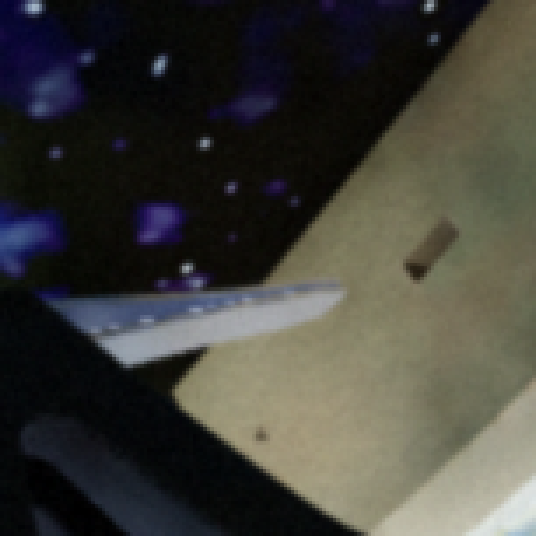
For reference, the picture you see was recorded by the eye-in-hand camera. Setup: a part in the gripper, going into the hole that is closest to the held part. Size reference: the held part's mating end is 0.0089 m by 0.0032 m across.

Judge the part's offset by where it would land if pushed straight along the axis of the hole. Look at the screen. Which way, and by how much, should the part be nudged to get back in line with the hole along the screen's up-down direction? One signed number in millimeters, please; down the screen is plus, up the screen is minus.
-7 mm

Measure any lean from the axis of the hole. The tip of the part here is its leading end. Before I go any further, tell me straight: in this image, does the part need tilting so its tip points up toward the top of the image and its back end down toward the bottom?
No

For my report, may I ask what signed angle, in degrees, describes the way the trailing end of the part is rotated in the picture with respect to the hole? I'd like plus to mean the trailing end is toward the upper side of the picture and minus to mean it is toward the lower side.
-9°

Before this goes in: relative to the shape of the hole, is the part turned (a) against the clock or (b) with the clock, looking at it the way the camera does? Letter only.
b

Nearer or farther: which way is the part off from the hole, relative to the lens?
Farther

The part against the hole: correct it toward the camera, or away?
toward the camera
